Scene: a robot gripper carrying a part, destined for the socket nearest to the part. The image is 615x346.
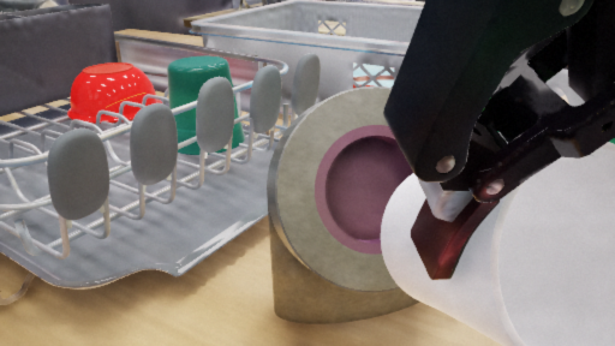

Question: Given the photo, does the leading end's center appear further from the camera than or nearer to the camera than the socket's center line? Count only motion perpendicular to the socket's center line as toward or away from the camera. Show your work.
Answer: Leading end at (443, 234), socket at (377, 189)
Gap along the axis ≈ 83.0 mm
Pushed straight in, it lands at (377, 218)
Its miss has a component of 5.1 px further from the camera
Scale that way ≈ 1.55 px/mm
Offset = 5.1 / 1.55 = 3.3 mm
So: further
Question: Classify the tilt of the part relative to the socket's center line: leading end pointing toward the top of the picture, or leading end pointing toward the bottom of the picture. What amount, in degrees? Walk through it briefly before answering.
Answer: Leading end at (443, 234)
50 mm back along its center line: (519, 247)
If it were straight, that would be at (509, 250)
The difference has a component of 4.9 px toward the top of the picture
At about 2.76 px/mm, that's 4.9 / 2.76 = 1.8 mm
Its tail end leans asin(1.8 / 50) = 2° that way, so its leading end points toward the bottom of the picture
So: down, 2 deg
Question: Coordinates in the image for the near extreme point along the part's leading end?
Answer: (380, 223)
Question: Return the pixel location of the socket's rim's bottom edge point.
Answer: (368, 243)
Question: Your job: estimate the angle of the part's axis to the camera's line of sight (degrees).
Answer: 33 deg
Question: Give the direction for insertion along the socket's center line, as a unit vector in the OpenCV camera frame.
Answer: [-0.23, 0.00, 0.97]
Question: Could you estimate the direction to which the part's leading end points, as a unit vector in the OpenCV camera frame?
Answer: [-0.31, 0.02, 0.95]
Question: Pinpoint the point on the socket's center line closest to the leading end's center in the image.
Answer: (442, 196)
